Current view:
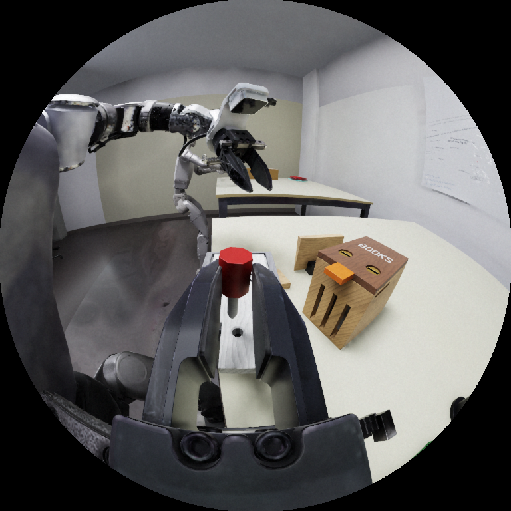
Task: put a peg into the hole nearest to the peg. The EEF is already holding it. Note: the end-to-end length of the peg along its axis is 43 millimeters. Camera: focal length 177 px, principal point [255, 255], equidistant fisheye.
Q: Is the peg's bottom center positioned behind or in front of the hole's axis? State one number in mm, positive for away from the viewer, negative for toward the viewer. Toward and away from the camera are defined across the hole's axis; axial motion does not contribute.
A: -0.1

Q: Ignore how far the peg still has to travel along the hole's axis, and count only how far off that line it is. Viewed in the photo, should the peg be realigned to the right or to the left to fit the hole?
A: Right

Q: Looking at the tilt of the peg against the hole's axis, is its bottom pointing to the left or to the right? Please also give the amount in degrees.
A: 5° left

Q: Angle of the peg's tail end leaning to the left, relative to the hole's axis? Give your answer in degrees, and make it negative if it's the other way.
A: -5
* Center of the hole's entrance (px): [237, 331]
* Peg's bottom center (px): [232, 316]
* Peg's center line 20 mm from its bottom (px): [233, 292]
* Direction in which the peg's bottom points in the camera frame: [-0.12, 0.86, 0.49]
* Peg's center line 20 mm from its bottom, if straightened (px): [230, 292]
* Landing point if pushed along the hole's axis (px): [233, 331]
